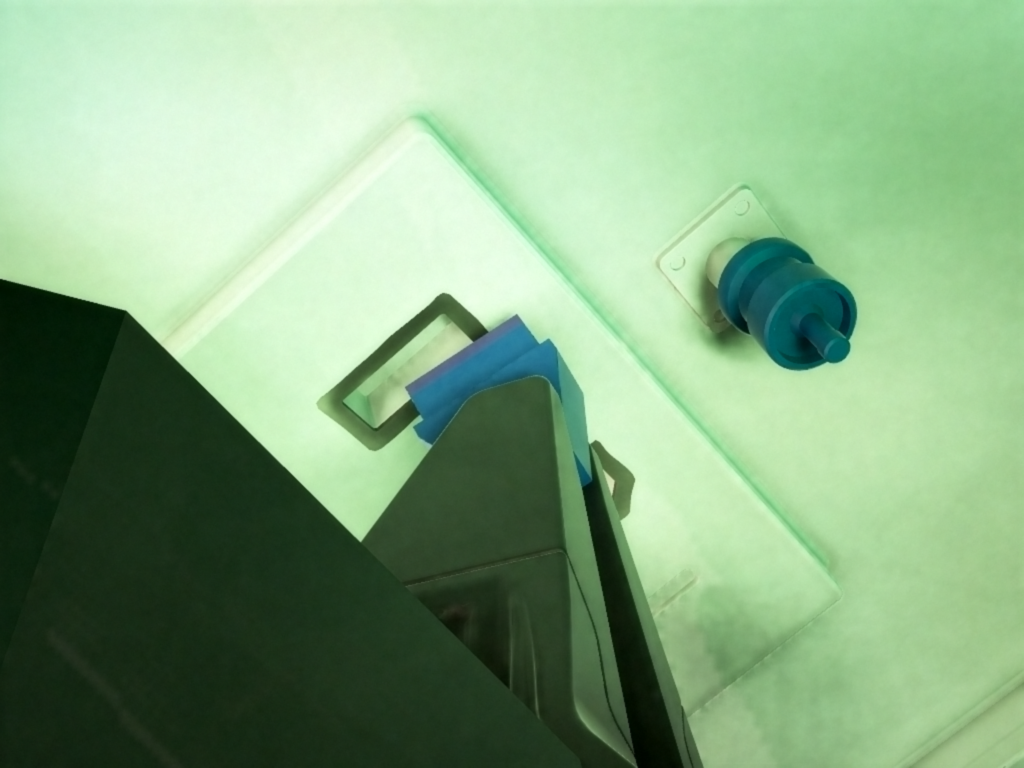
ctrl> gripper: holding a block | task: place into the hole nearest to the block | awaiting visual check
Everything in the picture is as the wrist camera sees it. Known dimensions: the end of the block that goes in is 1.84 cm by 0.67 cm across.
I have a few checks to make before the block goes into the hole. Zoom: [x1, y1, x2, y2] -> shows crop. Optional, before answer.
[290, 180, 660, 550]
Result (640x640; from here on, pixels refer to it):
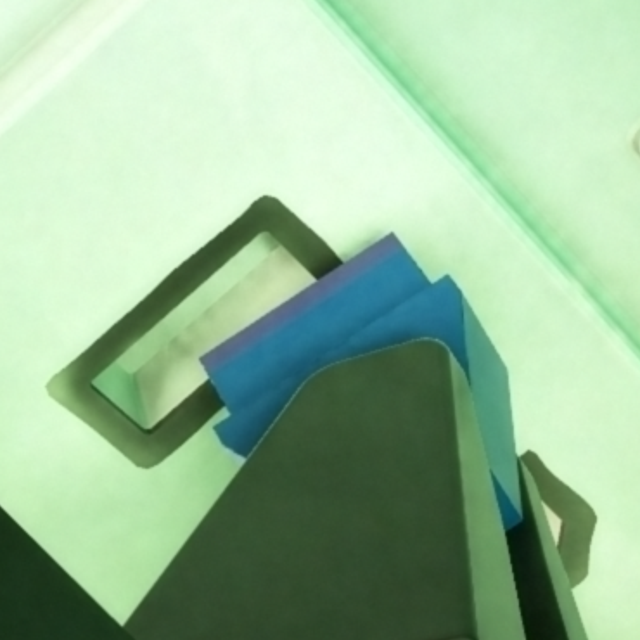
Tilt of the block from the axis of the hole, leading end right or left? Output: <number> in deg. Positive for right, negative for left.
-5
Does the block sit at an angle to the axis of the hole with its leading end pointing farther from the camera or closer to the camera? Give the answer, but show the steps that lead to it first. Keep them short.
Leading end at (313, 320)
10 mm back along its center line: (357, 392)
If it were straight, that would be at (341, 380)
The difference has a component of 18.3 px farther from the camera
At about 11.13 px/mm, that's 18.3 / 11.13 = 1.6 mm
Its tail end leans asin(1.6 / 10) = 9° that way, so its leading end points closer to the camera
Final answer: closer
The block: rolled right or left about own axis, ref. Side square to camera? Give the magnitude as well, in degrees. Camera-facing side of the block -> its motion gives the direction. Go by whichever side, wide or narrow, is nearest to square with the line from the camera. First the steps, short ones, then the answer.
Across its leading end, its midline runs from (217, 383) to (408, 257)
Square to the camera, that would run from (215, 380) to (411, 260)
So it's rolled about 3° left
Final answer: left, 3°
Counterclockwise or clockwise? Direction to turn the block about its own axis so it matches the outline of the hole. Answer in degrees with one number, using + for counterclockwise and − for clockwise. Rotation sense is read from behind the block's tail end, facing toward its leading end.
10
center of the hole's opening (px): (205, 335)
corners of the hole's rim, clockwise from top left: (86, 384), (265, 227), (324, 286), (148, 438)
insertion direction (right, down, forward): [-0.25, -0.47, 0.85]
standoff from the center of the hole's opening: 3.6 mm
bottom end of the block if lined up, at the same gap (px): (213, 355)
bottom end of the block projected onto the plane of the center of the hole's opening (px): (303, 300)
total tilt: 11°
